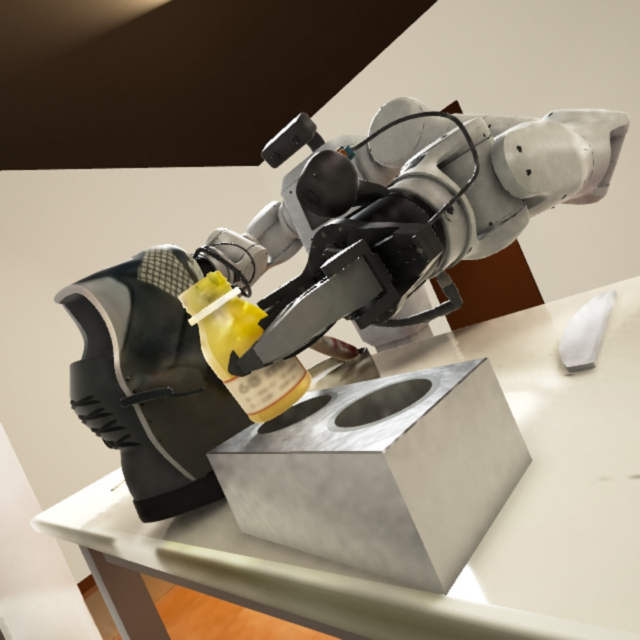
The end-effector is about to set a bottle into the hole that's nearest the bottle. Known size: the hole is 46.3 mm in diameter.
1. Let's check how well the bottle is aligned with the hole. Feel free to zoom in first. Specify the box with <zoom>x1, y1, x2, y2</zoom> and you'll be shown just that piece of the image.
<zoom>130, 200, 390, 460</zoom>
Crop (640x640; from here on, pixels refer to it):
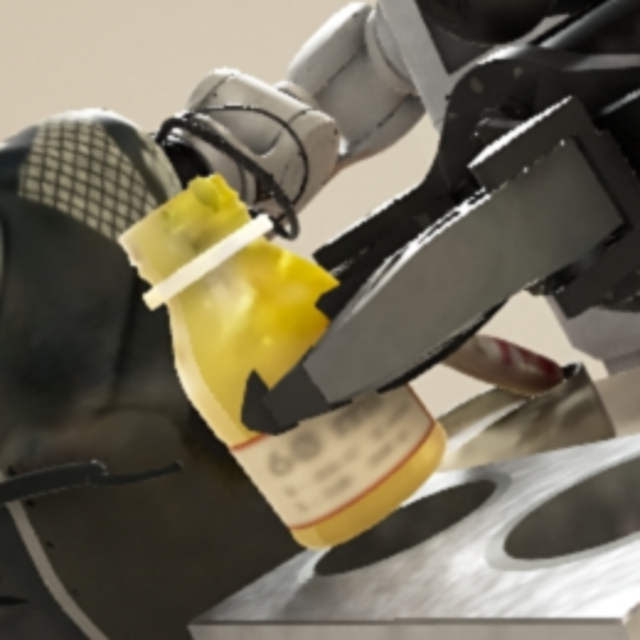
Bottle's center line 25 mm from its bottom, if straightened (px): [335, 396]
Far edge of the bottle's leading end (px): [369, 475]
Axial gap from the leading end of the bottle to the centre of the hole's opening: 9 mm
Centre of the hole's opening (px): [405, 525]

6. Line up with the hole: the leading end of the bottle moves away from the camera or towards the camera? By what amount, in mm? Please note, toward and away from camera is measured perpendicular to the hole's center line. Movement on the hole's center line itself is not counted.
Can't tell exactly from this view: probably between 2 mm towards and 10 mm away. A closer look or another angle would help.
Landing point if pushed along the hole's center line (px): [395, 531]

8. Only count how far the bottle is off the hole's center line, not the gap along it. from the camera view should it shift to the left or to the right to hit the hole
to the right

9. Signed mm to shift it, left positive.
-3 mm
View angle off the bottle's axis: 74°
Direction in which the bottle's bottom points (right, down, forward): [0.56, 0.81, 0.16]
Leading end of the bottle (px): [379, 495]

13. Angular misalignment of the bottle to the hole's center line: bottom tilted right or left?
Right

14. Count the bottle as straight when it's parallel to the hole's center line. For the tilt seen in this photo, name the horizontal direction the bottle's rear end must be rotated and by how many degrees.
Right, 11°

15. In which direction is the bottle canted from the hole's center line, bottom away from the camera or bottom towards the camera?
Away
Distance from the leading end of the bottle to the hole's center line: 3 mm
